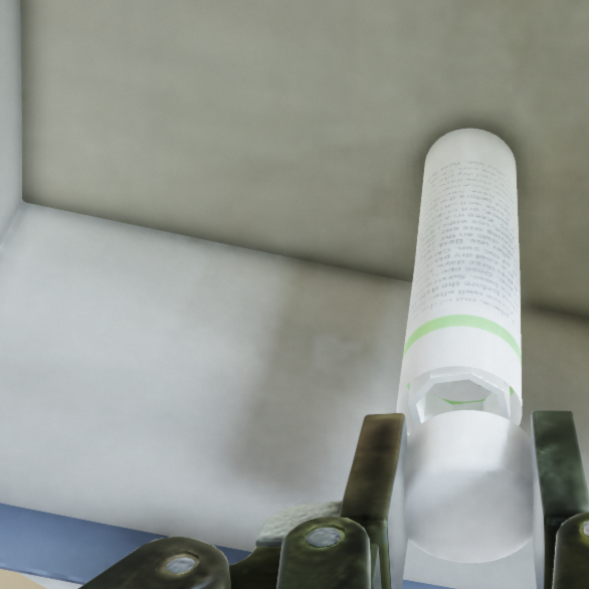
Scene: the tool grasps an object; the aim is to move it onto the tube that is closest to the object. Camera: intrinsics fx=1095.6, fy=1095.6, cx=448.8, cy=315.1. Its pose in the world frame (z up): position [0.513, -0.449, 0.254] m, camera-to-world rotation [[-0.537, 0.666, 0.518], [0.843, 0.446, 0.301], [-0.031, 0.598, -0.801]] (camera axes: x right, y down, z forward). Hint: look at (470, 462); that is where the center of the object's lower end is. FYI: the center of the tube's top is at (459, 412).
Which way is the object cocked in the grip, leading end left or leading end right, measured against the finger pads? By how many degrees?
right, 1.4°
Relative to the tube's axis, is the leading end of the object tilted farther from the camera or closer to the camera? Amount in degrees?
farther, 4.9°
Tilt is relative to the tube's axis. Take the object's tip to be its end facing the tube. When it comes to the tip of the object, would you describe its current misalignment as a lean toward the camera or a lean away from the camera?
Away
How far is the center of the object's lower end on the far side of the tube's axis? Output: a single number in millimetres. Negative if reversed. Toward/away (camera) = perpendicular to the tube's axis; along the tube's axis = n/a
-1.8
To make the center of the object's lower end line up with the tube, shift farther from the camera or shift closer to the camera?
farther
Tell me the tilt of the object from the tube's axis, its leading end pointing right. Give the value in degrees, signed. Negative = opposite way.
0.8
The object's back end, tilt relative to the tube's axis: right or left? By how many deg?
left, 0.8°
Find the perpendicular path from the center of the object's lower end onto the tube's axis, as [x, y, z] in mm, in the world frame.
[2.7, -1.0, 0.0]
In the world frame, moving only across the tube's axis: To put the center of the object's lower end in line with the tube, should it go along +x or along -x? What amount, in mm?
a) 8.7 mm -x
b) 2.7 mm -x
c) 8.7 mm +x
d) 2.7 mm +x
d
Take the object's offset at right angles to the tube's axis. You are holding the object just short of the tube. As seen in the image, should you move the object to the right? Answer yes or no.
No
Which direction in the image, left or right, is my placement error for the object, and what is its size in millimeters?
Right, 2.3 mm
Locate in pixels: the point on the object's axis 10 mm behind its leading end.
(468, 500)
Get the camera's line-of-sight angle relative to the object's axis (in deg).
39.5°
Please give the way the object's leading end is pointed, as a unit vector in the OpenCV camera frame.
[0.04, -0.53, 0.85]
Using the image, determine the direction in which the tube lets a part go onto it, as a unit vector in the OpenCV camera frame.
[0.03, -0.60, 0.80]
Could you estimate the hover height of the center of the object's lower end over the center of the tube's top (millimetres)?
15.3 mm
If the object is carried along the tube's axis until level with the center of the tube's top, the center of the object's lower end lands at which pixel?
(471, 405)
